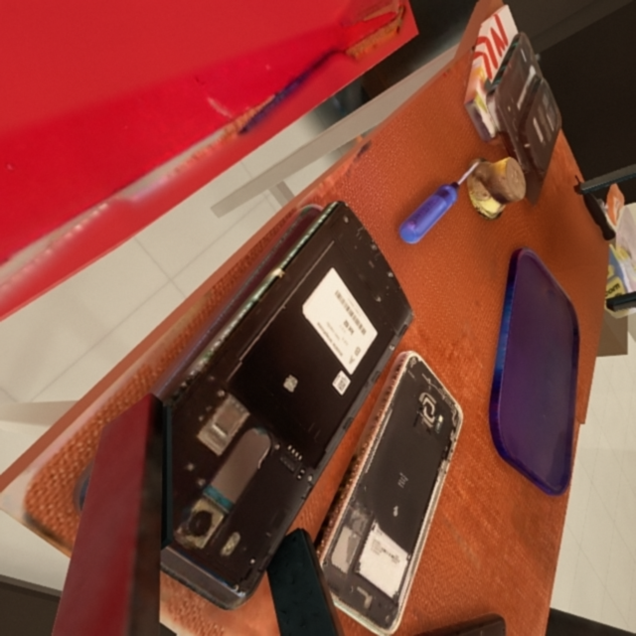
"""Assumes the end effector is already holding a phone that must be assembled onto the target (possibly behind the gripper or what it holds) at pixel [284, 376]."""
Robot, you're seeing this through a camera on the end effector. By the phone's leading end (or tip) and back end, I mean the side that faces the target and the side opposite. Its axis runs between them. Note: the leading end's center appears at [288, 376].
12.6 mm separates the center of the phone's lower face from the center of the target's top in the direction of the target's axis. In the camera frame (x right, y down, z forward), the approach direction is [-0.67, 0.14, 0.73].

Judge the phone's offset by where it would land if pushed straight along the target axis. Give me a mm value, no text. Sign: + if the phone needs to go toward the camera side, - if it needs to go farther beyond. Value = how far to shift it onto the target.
-7.4
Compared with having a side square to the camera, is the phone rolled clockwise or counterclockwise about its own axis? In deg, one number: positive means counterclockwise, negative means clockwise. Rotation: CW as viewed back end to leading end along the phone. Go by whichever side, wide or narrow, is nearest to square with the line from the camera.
-33
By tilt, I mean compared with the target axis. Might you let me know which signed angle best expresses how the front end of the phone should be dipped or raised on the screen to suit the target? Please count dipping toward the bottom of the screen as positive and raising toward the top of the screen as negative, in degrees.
+8°
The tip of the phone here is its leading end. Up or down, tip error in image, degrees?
Up 8°
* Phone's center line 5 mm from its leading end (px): [295, 377]
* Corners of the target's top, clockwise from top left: [315, 193], [400, 307], [241, 623], [61, 509]
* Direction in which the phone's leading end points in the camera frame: [-0.67, 0.00, 0.75]
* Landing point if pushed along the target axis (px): [270, 377]
